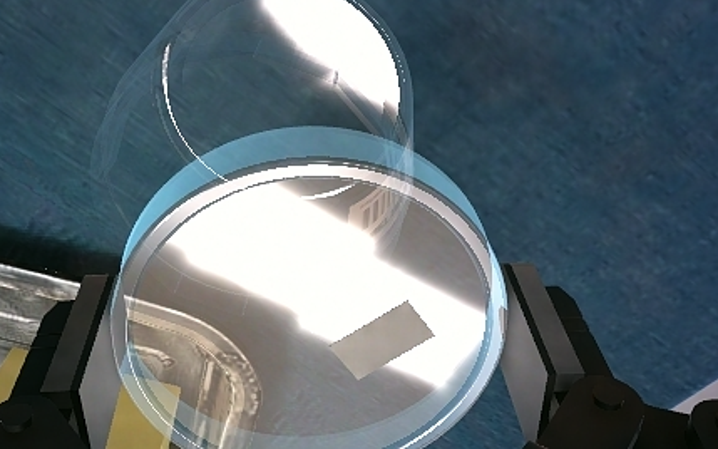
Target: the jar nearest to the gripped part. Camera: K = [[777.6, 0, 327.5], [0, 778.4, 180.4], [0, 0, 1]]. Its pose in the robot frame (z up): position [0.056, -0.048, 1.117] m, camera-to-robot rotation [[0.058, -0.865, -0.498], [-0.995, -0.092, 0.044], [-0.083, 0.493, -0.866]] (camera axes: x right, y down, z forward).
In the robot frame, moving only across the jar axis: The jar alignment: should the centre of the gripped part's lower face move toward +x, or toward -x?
+x

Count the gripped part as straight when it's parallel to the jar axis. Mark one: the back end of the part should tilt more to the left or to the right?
left

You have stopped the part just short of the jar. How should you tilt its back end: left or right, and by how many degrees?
Left, 8.0°

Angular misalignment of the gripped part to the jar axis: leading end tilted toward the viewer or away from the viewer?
away

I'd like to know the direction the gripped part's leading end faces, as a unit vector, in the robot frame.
[-0.06, 0.15, -0.99]

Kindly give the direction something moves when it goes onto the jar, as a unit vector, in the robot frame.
[0.00, 0.00, -1.00]

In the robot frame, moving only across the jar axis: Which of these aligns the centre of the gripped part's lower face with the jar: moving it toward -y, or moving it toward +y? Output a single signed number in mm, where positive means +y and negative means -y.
18.4

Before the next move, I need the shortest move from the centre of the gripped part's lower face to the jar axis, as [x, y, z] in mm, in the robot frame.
[8.7, 18.4, 0.0]

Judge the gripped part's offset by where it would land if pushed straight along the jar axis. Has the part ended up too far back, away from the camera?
Yes

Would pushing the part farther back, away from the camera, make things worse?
Yes
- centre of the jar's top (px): (247, 198)
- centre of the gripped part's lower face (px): (308, 297)
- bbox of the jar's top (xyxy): [99, 54, 399, 316]
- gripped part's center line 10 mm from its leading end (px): (311, 325)
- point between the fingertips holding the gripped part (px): (310, 289)
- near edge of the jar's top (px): (278, 59)
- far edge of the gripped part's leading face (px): (272, 435)
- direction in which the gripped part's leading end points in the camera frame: [-0.07, -0.45, 0.89]
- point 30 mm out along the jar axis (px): (223, 269)
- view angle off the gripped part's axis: 35.4°
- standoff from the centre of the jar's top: 25.7 mm
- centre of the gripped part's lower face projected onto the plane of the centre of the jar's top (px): (319, 234)
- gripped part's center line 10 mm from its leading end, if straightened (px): (303, 327)
